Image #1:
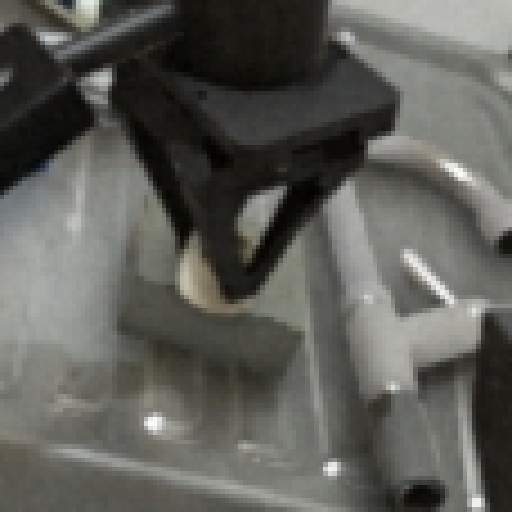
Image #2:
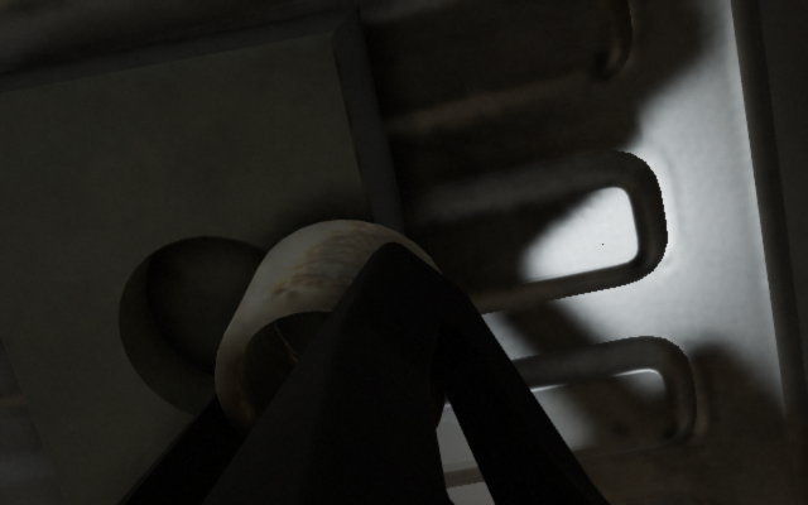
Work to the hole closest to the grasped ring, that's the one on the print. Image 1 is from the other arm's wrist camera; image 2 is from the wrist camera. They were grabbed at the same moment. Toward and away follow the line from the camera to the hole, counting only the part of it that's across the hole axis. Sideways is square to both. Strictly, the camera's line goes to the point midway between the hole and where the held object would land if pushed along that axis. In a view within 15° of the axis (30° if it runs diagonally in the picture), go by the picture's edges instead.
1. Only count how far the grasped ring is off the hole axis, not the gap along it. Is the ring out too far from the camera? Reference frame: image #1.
No
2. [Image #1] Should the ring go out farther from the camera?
Yes
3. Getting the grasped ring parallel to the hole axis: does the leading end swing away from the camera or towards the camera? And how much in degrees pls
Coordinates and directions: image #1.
1° away
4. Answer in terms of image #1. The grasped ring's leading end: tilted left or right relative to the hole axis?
Right
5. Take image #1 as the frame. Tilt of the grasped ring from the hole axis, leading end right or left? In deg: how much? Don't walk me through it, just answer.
6° right
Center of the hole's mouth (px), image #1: (210, 256)
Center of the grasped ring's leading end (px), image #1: (214, 289)
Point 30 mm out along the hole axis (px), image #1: (236, 198)
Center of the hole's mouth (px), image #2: (220, 333)
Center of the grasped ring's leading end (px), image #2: (353, 308)
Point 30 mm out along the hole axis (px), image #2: (153, 448)
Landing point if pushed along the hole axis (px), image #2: (354, 304)
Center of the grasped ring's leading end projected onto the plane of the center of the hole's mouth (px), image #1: (212, 292)
